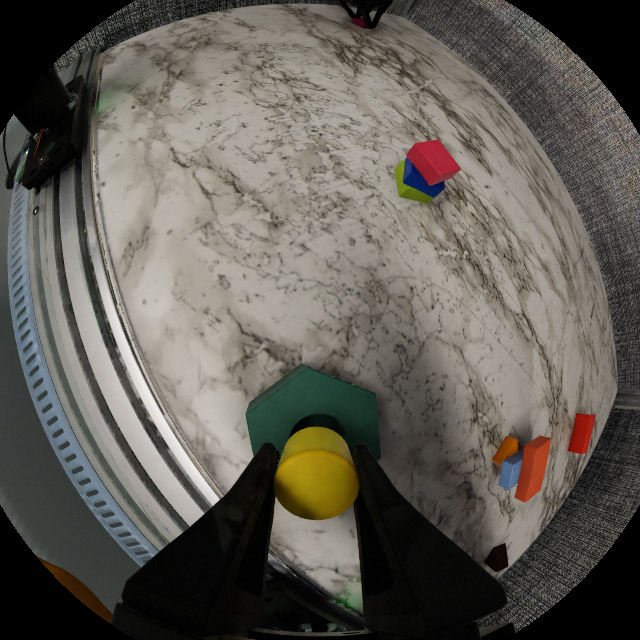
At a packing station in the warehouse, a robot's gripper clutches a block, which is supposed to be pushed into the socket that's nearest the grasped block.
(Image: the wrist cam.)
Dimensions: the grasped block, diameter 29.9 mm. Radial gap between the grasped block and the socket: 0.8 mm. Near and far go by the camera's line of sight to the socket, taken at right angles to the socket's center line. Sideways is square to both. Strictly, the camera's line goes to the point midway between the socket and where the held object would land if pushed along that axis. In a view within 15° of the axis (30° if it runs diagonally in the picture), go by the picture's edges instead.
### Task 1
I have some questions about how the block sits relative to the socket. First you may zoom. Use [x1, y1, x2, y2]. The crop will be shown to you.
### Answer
[230, 370, 390, 530]
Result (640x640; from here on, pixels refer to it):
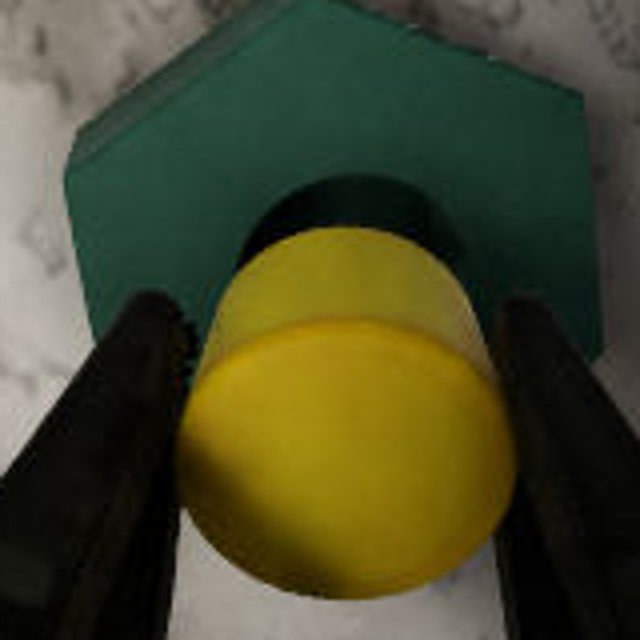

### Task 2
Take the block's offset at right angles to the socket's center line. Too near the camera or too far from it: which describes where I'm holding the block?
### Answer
Too near the camera.

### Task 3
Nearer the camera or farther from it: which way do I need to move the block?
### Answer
Farther from it.

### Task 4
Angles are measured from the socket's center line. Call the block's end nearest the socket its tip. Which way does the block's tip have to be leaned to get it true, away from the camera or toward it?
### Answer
Toward

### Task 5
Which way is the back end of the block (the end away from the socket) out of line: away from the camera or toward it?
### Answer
Toward it
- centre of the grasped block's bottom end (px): (345, 345)

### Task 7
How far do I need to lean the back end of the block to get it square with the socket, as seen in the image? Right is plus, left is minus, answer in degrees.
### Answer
9°
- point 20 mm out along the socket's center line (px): (386, 344)
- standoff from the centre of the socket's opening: 20.1 mm
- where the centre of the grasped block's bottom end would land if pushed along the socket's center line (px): (316, 284)
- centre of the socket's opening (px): (353, 284)
